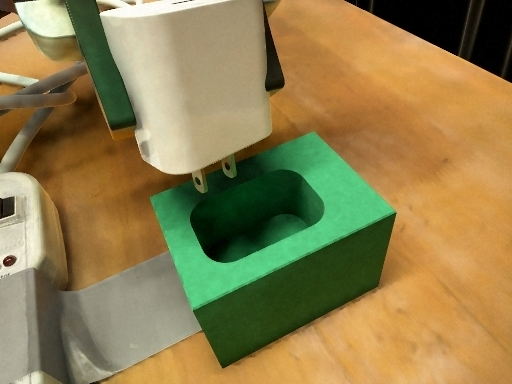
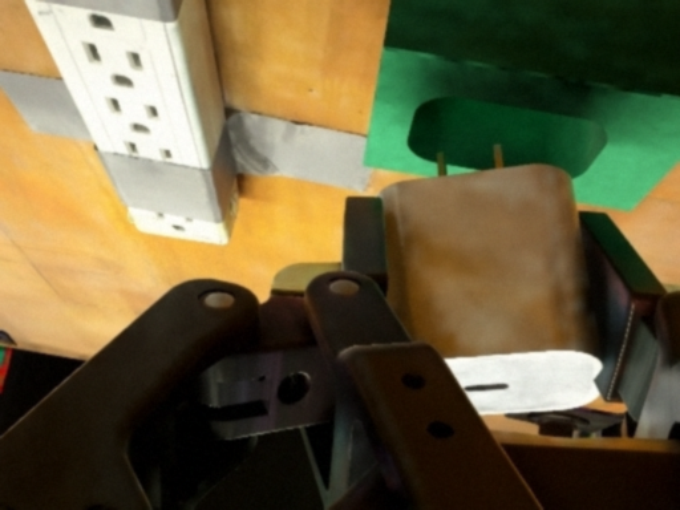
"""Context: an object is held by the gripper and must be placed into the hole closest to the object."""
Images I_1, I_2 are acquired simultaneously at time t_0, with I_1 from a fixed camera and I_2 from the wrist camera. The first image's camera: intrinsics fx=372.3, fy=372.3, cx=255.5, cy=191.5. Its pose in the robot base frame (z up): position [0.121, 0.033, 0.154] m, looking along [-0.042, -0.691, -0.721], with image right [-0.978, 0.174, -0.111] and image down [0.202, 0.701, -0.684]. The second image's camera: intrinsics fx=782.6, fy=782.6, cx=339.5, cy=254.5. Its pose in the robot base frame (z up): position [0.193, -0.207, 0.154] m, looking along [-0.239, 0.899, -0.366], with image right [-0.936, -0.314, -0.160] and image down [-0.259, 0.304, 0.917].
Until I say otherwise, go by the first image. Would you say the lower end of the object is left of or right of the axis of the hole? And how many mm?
Left, 11.8 mm
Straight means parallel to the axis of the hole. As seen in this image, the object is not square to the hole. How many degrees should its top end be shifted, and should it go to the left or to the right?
3 degrees, to the left
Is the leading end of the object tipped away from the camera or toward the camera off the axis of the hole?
Toward
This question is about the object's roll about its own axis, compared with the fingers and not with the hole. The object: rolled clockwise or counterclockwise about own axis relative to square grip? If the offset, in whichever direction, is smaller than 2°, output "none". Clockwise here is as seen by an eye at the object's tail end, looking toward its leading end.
Counterclockwise
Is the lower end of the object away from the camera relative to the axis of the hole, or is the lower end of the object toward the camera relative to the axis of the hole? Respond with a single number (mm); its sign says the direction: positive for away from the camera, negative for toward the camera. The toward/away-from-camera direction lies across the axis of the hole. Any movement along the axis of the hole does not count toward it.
+7.6
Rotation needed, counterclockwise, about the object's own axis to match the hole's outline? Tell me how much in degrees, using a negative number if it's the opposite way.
-18
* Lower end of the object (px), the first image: (216, 183)
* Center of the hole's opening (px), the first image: (256, 211)
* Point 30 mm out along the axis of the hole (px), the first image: (245, 147)
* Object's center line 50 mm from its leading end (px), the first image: (189, 32)
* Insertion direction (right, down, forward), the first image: [0.11, 0.68, 0.72]
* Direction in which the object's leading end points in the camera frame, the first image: [0.09, 0.83, 0.54]
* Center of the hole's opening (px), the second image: (503, 142)
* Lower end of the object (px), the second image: (469, 153)
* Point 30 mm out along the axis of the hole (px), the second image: (492, 254)
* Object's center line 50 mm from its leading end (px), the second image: (483, 350)
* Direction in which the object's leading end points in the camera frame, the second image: [0.03, -0.84, 0.55]
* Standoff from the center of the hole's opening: 10.6 mm
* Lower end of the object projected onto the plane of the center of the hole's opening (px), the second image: (474, 113)
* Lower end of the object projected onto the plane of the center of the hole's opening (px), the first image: (221, 203)
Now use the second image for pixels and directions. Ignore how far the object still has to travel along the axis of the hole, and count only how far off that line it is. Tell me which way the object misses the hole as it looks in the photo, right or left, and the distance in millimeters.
Left, 7.6 millimeters
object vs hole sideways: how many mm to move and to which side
7.6 mm, right
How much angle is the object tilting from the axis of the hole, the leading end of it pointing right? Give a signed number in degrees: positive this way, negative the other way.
-8
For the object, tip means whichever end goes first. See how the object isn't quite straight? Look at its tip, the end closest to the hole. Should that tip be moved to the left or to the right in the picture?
Right
